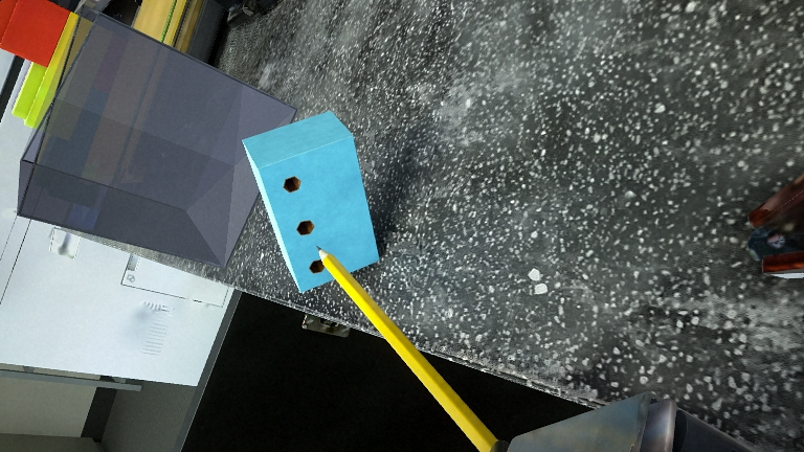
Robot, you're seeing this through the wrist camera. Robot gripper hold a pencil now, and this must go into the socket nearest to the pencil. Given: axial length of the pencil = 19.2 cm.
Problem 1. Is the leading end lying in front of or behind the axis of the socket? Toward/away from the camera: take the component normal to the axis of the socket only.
behind
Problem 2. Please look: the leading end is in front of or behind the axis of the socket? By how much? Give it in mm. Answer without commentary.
3.7 mm behind
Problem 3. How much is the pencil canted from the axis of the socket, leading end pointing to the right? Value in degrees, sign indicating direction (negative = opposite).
-7
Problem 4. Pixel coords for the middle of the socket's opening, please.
(305, 227)
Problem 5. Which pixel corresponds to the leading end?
(316, 246)
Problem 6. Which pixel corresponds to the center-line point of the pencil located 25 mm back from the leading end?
(338, 271)
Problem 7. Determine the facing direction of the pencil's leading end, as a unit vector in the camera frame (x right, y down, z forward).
[-0.52, -0.44, 0.73]
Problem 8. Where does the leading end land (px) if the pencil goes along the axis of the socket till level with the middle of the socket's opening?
(308, 232)
